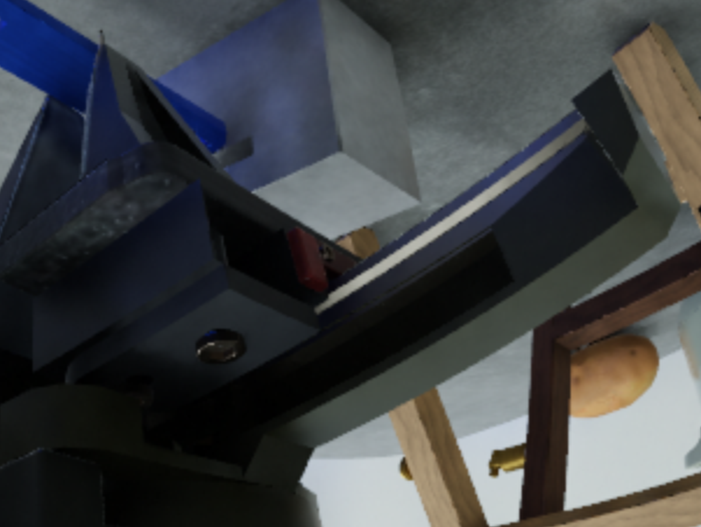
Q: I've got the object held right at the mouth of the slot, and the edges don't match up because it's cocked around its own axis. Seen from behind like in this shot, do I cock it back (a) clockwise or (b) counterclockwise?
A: a
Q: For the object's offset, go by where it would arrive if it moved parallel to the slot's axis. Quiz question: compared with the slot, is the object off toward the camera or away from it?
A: Away from it
